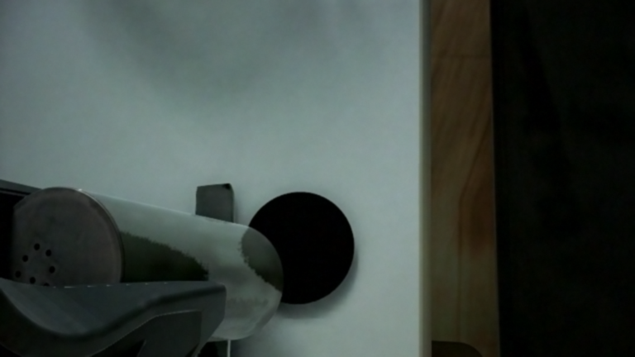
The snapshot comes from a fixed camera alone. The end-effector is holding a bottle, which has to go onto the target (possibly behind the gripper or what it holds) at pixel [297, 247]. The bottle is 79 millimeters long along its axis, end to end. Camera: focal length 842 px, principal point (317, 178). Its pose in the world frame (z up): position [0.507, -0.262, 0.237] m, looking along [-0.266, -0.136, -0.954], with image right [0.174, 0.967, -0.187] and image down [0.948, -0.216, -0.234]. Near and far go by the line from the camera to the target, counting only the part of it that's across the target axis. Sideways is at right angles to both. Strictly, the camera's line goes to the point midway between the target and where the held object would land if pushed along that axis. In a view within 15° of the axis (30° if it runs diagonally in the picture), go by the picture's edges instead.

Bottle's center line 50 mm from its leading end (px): (132, 274)
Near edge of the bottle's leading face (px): (276, 309)
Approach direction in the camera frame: [0.19, 0.23, 0.95]
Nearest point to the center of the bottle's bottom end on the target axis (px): (290, 241)
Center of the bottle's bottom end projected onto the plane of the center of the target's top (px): (239, 285)
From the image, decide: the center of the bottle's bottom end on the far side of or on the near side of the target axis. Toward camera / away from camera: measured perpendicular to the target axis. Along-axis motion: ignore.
Far side
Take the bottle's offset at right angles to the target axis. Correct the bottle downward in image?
No
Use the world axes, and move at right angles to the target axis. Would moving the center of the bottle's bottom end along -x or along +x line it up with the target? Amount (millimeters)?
-x, 7.4 mm
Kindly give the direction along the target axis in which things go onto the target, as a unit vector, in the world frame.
[0.00, 0.00, -1.00]
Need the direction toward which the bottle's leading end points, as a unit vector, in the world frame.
[-0.05, 0.17, -0.98]
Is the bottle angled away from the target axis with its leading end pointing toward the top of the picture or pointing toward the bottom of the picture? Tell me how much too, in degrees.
Up, 9°
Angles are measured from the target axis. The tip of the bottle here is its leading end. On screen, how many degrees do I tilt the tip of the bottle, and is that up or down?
9°, down
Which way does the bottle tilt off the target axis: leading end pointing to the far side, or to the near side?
Near side
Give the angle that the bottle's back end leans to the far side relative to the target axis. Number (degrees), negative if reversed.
6
